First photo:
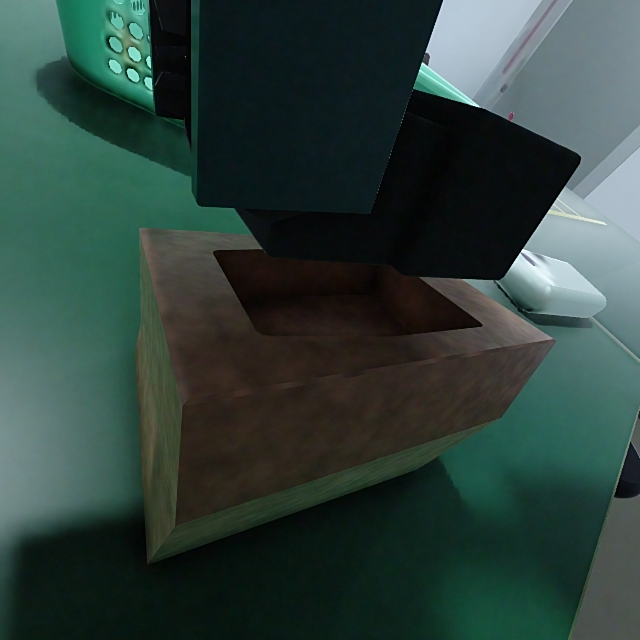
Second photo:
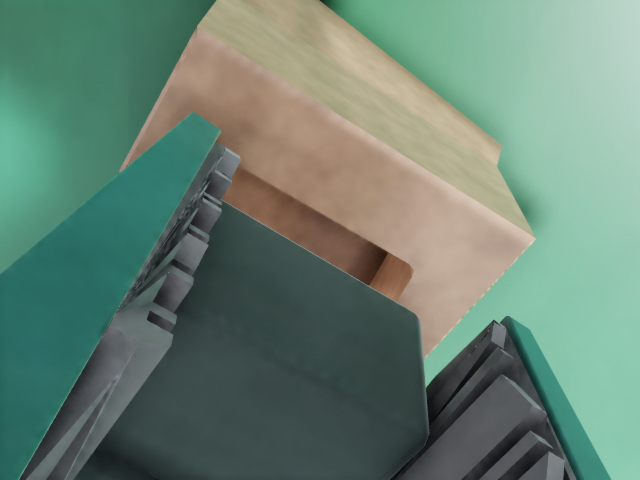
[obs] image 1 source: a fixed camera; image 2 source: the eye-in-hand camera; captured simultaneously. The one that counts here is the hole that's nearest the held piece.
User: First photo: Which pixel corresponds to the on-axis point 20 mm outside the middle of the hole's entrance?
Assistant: (368, 213)

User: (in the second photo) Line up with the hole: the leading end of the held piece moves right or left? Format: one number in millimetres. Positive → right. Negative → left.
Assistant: 1

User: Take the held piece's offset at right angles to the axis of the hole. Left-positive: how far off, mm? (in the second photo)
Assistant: 1 mm

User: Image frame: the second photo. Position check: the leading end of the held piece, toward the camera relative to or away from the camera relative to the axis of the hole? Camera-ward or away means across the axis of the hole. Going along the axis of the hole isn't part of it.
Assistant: Toward

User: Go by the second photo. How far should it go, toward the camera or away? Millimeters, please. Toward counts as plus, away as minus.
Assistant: -4 mm

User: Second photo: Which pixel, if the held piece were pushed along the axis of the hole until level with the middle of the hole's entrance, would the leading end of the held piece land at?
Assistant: (234, 324)

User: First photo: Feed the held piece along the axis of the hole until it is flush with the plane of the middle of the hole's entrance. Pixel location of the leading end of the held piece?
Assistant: (339, 288)

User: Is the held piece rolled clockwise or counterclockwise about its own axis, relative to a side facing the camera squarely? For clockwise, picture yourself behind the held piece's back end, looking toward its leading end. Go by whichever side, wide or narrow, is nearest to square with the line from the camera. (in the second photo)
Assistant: Clockwise

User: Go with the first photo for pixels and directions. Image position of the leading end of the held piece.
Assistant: (357, 229)

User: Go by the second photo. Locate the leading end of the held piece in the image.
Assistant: (222, 383)

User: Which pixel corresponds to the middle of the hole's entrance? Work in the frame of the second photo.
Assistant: (234, 340)

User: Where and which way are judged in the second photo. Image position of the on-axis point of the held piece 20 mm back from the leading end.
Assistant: (193, 477)

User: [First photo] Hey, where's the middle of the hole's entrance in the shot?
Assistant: (345, 284)

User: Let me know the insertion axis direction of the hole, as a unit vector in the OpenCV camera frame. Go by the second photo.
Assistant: [0.01, -0.50, 0.87]

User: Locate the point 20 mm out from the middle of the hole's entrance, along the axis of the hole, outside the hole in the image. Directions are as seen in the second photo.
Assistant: (220, 415)
